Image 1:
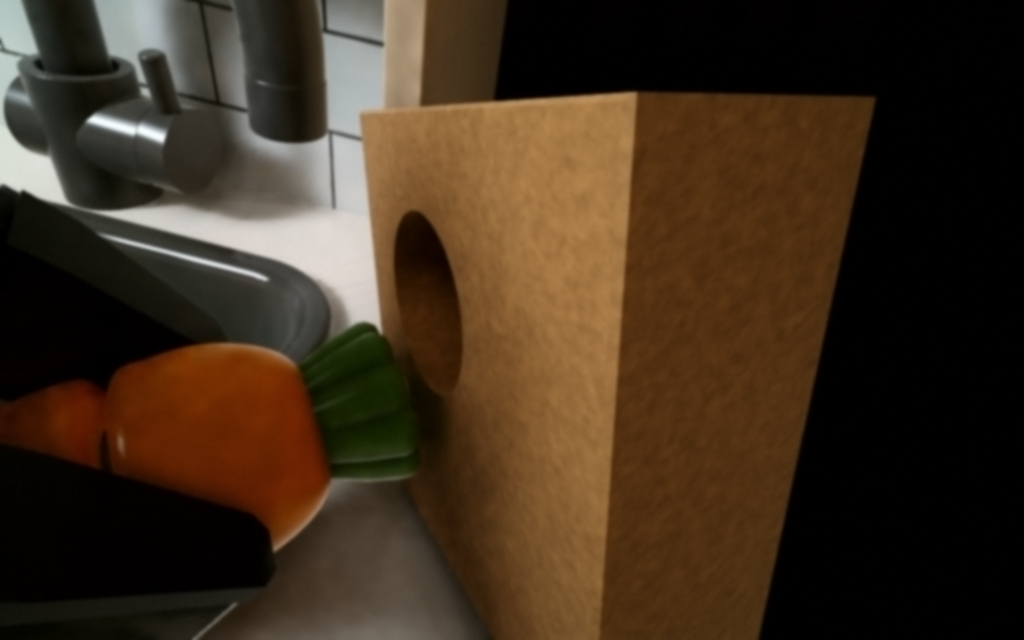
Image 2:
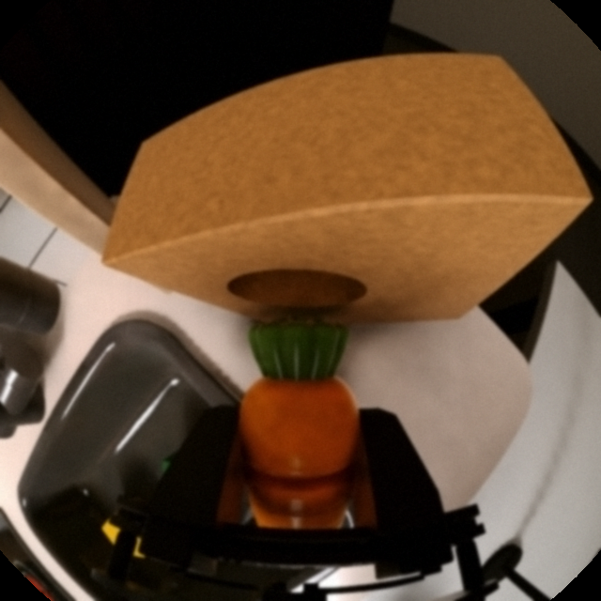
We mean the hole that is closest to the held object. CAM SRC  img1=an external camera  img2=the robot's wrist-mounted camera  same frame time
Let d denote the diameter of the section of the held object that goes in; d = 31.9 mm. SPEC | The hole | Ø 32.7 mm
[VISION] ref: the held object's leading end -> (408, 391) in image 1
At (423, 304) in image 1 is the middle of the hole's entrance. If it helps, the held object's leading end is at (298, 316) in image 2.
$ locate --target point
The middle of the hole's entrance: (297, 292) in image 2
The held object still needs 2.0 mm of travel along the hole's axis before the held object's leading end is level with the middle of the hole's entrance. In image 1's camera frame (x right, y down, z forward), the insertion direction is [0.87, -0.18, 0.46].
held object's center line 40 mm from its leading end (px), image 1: (179, 466)
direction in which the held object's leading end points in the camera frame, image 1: [0.87, -0.26, 0.43]
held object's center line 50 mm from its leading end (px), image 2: (299, 468)
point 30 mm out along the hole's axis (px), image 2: (293, 421)
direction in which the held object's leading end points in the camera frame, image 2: [-0.01, -0.99, 0.16]
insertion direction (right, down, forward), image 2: [0.02, -0.97, 0.23]
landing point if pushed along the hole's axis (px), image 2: (298, 309)
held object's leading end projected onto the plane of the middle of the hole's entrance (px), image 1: (418, 388)
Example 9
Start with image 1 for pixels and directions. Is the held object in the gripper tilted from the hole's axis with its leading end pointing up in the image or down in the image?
up
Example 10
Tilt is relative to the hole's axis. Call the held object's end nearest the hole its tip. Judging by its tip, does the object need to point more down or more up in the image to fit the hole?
down
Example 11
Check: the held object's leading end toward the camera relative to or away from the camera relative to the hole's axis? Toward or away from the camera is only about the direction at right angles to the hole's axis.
away
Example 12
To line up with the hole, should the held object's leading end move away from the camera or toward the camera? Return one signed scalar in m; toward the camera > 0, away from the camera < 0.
0.015
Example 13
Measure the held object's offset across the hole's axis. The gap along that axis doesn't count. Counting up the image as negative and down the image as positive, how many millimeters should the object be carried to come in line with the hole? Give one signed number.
-15 mm
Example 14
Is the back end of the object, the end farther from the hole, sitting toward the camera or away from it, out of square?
Away from it
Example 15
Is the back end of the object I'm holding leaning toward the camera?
No.
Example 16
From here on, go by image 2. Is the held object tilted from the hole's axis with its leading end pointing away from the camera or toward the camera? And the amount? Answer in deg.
toward, 4°
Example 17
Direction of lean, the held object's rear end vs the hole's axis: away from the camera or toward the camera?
away
